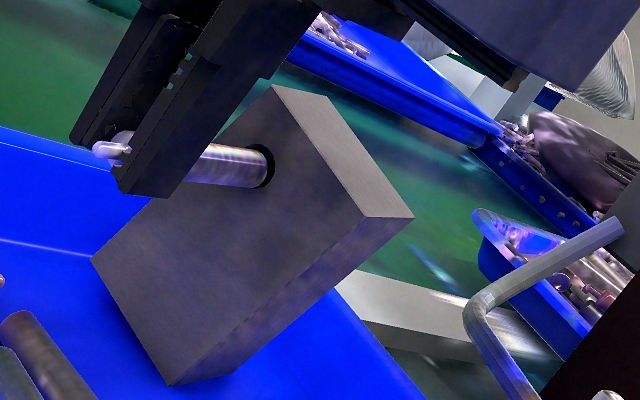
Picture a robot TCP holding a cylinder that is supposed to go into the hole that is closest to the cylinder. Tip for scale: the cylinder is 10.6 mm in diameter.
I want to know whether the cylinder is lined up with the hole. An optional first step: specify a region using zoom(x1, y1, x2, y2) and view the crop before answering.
zoom(180, 110, 290, 220)
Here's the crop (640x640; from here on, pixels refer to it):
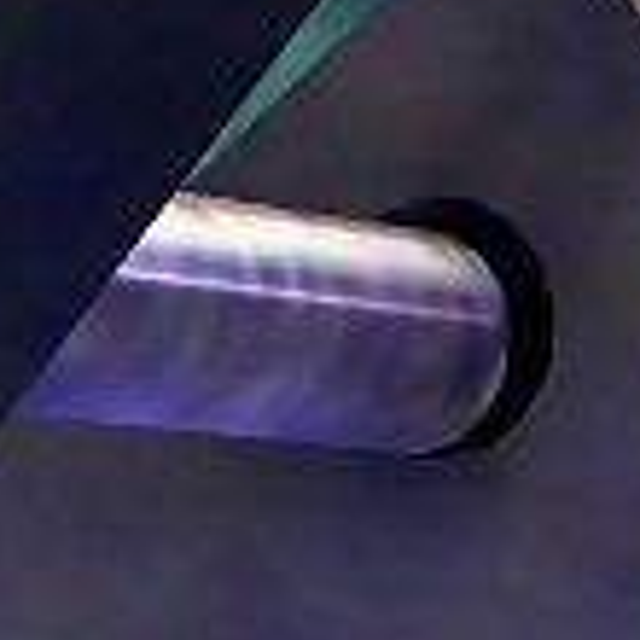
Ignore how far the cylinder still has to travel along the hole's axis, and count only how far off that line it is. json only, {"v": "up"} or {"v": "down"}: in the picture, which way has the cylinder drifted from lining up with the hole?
{"v": "down"}
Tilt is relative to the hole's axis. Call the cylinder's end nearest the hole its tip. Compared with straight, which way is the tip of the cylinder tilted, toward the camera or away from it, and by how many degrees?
Toward the camera, 3.5°
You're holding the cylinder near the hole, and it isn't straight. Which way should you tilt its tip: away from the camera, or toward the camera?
away
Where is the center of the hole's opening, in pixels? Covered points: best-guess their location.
(438, 328)
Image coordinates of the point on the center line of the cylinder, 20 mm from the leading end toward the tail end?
(178, 312)
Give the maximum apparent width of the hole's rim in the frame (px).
266 px
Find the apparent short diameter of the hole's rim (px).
227 px
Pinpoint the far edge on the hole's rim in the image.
(324, 317)
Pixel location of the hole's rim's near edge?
(554, 338)
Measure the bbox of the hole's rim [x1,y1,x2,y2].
[324, 195, 554, 461]
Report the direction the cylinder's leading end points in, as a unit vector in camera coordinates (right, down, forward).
[0.50, 0.05, 0.86]
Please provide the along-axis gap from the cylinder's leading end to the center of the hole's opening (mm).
2 mm
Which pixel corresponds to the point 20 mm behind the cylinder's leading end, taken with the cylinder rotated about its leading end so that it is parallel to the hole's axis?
(200, 322)
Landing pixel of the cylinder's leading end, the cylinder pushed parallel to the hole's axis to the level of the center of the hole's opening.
(438, 344)
